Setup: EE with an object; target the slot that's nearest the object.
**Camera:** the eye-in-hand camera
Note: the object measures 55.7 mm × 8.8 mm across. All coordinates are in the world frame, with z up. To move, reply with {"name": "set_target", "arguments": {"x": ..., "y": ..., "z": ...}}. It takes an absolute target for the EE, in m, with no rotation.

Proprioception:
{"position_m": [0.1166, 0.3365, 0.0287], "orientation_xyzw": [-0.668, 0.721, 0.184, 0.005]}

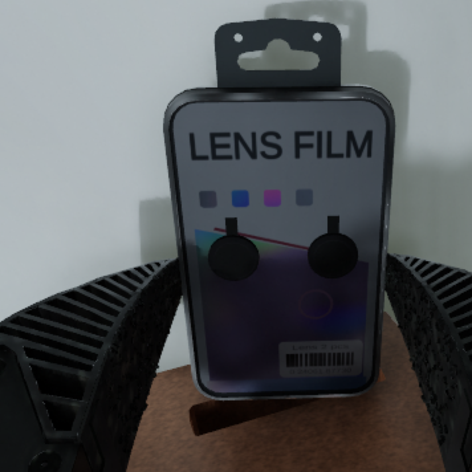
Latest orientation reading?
[-0.668, 0.721, 0.184, 0.005]
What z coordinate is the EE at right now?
0.0287 m
